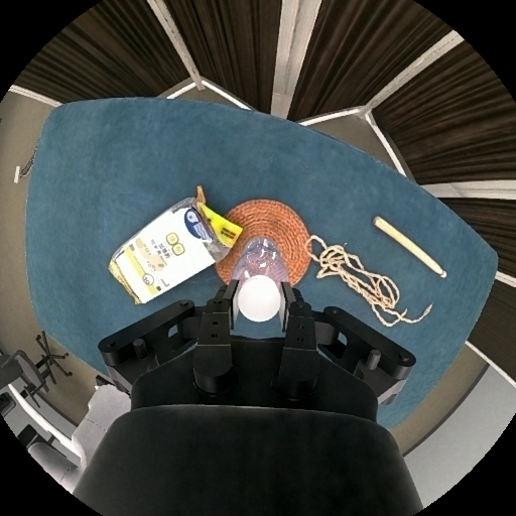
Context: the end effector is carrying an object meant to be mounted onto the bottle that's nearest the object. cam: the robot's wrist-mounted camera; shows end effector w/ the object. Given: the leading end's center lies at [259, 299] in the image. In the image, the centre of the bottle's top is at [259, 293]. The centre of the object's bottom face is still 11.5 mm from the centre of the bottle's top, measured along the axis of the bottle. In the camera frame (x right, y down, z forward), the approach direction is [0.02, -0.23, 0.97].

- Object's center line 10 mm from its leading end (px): [259, 300]
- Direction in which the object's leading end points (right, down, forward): [0.01, 0.10, 1.00]
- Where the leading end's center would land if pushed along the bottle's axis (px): [259, 293]

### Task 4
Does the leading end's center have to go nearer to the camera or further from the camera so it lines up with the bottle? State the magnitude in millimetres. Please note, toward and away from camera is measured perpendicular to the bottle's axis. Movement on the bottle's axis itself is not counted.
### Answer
0 mm

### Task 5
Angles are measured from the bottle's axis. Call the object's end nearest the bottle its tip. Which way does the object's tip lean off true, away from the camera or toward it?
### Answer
Away

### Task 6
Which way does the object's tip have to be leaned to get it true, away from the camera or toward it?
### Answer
Toward
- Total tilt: 19°
